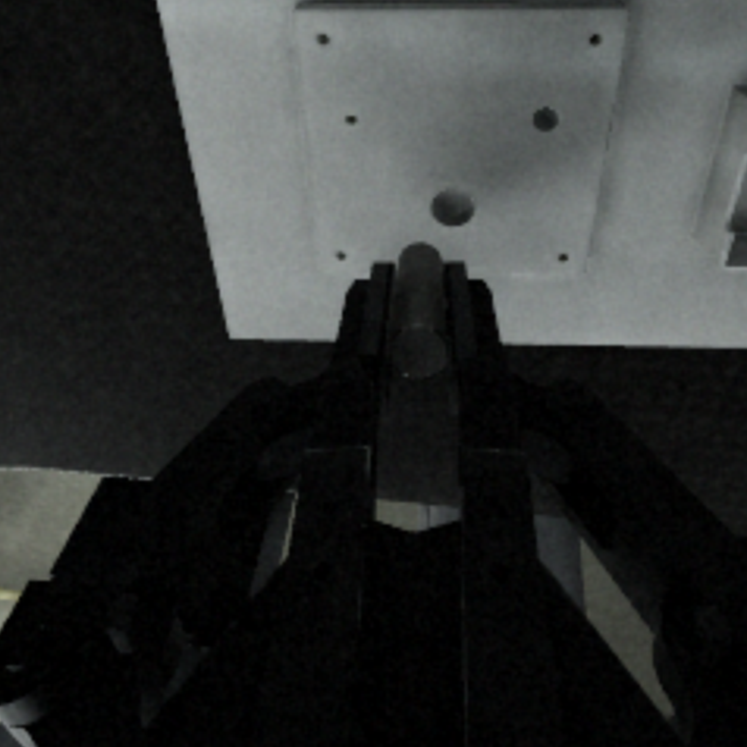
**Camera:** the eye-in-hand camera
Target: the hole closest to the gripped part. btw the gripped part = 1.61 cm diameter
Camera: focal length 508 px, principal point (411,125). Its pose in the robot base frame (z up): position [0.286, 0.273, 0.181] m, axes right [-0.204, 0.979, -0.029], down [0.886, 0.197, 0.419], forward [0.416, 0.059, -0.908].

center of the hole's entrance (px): (453,208)
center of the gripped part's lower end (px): (420,262)
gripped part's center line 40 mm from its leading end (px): (418,331)
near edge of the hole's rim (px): (453,188)
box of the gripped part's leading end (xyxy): [397, 241, 442, 283]
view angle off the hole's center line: 34°
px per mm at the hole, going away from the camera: 2.2
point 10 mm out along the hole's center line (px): (454,223)
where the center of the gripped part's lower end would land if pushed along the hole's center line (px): (420,227)
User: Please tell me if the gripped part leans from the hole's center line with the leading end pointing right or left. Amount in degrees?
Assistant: left, 1°
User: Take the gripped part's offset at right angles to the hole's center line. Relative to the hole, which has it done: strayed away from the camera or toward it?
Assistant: away
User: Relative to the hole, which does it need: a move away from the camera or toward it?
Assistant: toward
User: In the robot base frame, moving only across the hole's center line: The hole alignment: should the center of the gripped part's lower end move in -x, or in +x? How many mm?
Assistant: -x, 11.8 mm
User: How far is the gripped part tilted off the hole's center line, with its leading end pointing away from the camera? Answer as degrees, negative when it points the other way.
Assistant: +12
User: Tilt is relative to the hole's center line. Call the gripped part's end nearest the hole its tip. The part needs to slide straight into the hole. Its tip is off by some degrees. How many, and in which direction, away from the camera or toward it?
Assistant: 12 degrees, away from the camera.
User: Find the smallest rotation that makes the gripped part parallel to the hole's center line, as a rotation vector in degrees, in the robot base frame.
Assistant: [-2, 12, 0]
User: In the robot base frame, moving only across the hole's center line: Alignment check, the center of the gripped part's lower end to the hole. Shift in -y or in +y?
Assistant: +y
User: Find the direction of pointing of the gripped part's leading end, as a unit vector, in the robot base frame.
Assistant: [0.21, 0.04, -0.98]
